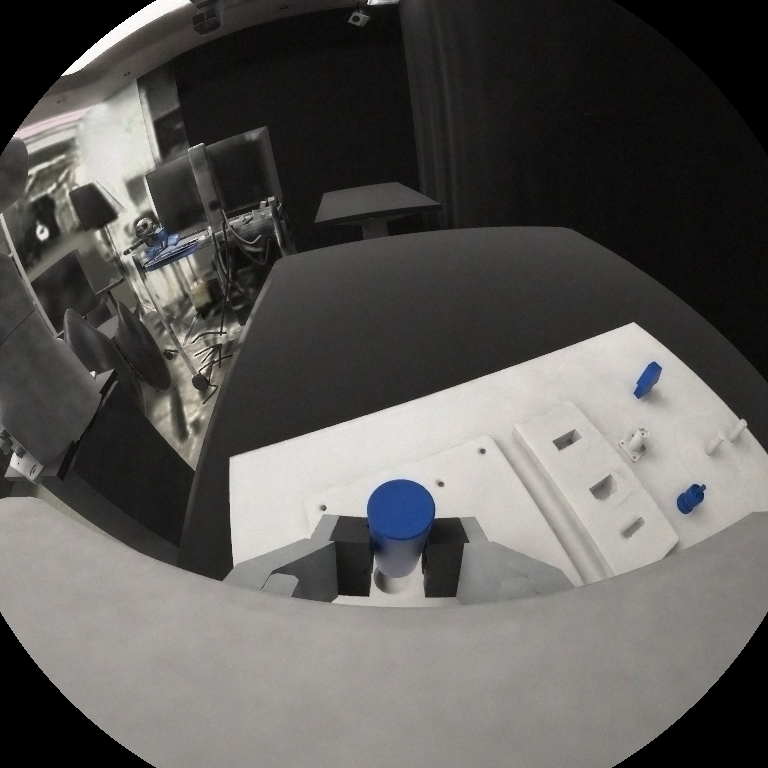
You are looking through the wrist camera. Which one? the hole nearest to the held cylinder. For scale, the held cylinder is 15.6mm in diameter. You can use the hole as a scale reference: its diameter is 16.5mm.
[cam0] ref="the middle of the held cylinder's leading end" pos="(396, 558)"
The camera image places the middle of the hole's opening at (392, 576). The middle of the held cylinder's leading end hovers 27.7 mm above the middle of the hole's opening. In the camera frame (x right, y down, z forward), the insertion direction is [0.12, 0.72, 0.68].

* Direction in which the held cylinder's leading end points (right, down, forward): [0.01, 0.72, 0.69]
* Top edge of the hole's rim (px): (392, 559)
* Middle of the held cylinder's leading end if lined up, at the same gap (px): (385, 563)
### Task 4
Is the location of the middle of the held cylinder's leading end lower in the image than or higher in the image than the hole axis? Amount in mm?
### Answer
2 mm higher
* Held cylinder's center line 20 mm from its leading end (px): (398, 543)
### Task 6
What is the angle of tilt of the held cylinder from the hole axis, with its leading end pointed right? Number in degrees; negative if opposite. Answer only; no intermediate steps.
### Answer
-6
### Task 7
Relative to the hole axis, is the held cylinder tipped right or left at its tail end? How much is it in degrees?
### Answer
6° right
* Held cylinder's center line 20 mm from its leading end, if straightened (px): (391, 543)
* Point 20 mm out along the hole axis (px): (387, 567)
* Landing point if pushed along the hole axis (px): (401, 572)
